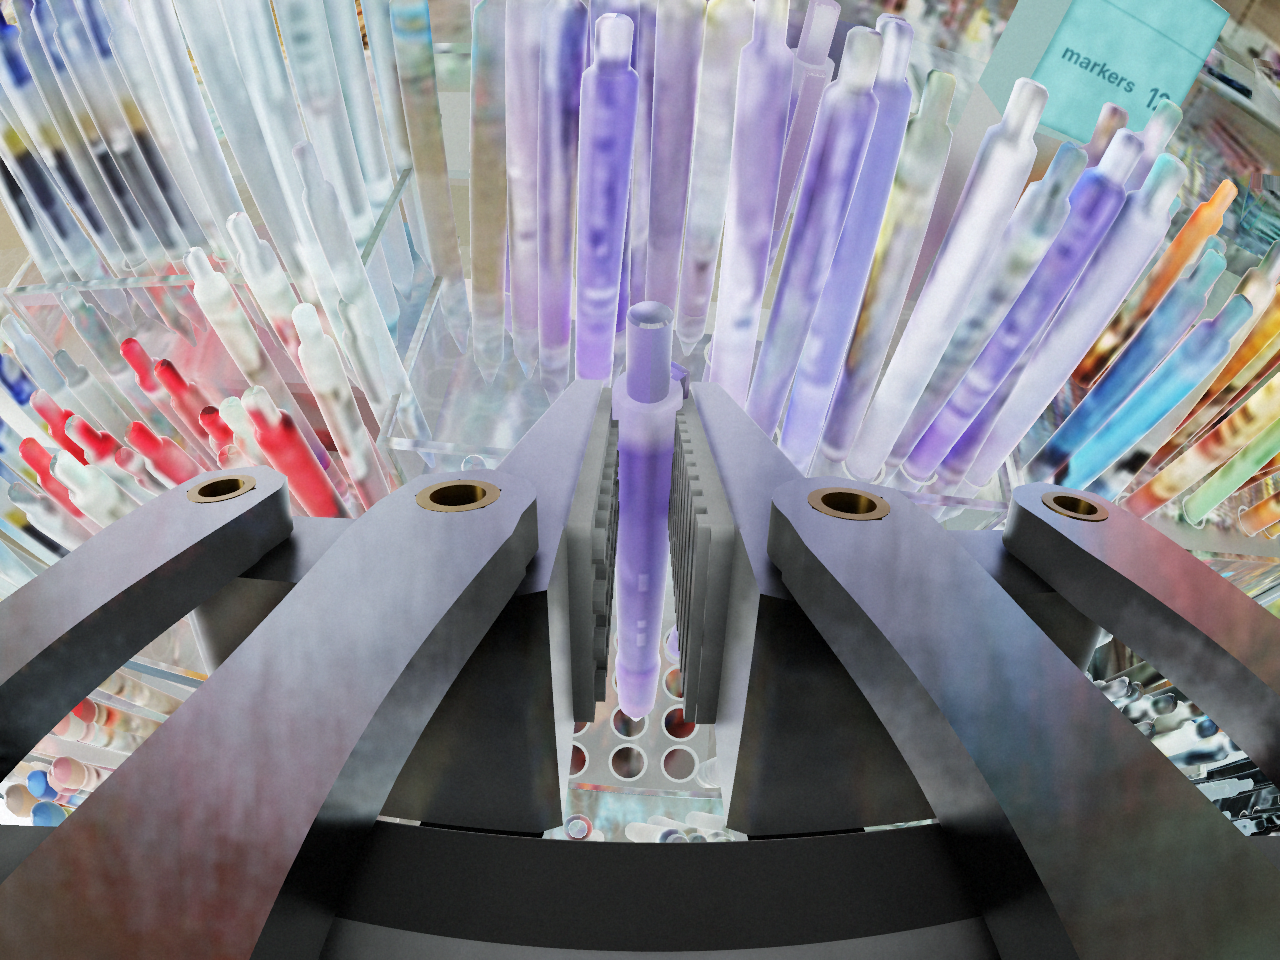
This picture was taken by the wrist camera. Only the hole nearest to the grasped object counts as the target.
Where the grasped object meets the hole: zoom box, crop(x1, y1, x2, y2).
crop(560, 680, 660, 780)
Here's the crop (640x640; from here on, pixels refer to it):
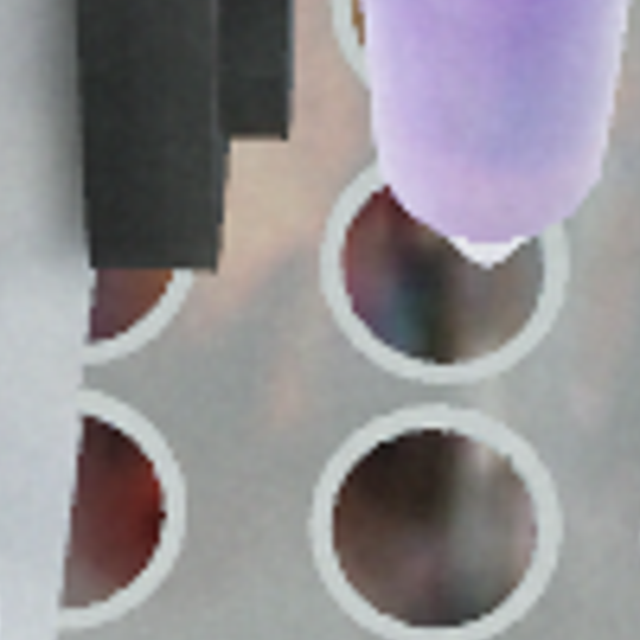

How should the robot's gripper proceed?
Tilt the grasped object's tail end 3° right and 13° down in the image, pivoting on its leading end. Move the grasped object 3.2 mm up in the image. Then push it straight in.
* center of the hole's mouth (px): (444, 262)
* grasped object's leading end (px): (486, 252)
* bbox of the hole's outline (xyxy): [340, 161, 548, 363]
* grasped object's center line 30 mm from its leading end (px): (494, 17)
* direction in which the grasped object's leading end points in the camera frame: [-0.02, 0.65, 0.76]
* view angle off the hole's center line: 8°

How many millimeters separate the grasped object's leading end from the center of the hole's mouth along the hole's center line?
Can't tell exactly from nearly end-on: probably 23 to 48 mm. A side view would settle it.
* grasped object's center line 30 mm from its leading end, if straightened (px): (538, 168)
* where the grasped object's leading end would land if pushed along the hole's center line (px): (444, 319)
